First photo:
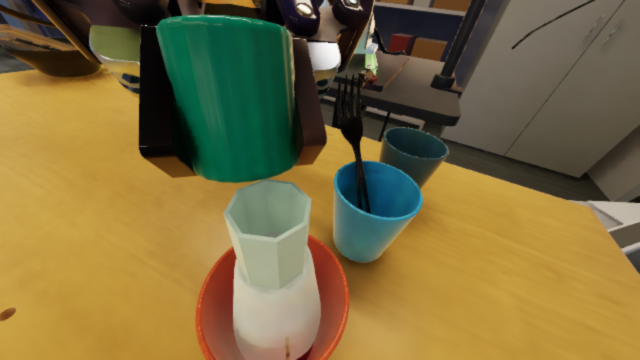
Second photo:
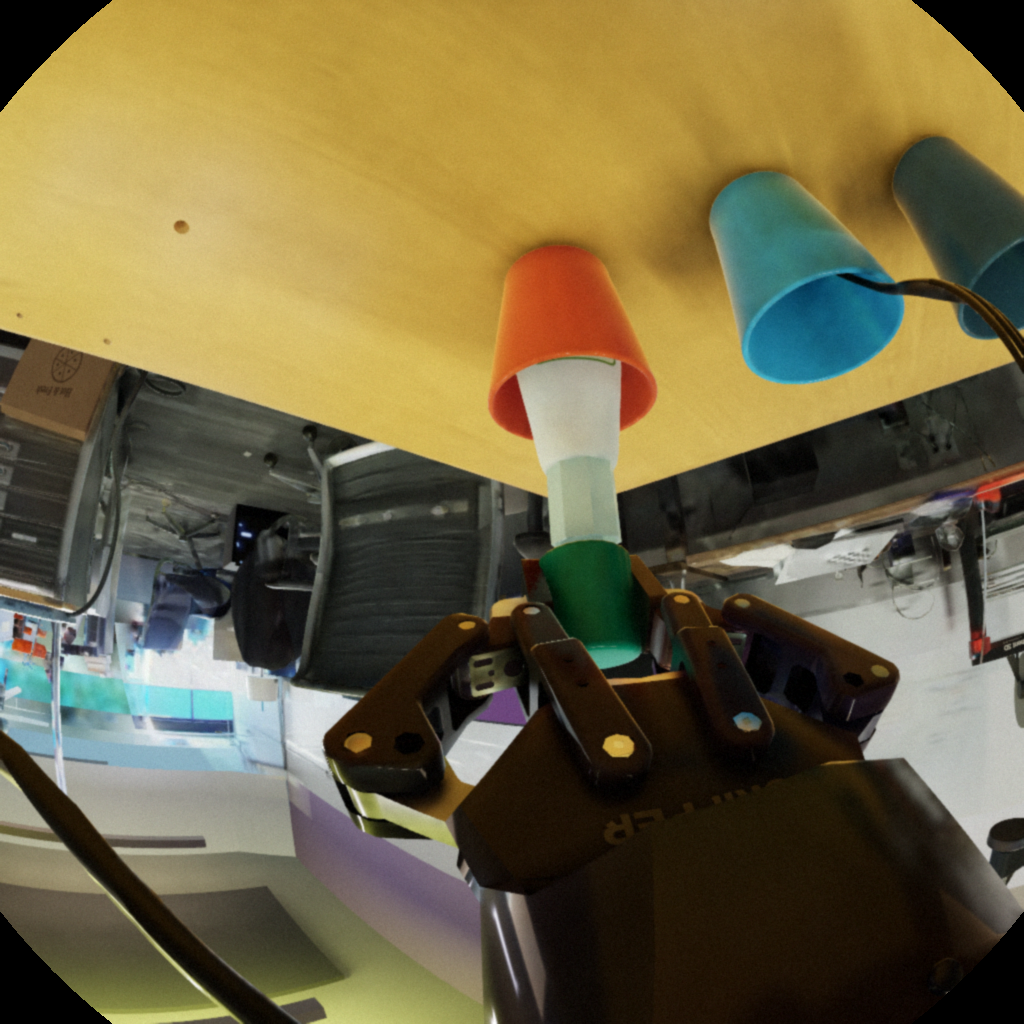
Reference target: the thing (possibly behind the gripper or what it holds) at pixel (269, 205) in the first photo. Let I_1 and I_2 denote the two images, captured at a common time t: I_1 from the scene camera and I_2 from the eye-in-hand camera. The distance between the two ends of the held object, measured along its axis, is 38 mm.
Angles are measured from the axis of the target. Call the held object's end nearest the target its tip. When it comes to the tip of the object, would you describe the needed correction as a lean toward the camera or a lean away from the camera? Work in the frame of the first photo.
Away

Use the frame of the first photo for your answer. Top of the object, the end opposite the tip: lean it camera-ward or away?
Camera-ward

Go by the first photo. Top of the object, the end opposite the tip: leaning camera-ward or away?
Away

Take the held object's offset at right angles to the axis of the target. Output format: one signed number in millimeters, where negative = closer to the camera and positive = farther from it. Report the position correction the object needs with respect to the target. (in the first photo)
-13

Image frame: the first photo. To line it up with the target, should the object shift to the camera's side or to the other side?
the camera's side

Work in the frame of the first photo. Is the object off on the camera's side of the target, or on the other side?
the other side

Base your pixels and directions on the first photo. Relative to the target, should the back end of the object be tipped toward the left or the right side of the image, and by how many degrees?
Toward the right side, 2 degrees

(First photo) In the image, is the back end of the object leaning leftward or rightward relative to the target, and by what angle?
Leftward, 2°

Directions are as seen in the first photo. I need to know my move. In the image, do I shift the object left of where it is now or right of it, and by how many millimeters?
Right of it, 5 mm

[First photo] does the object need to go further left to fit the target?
no
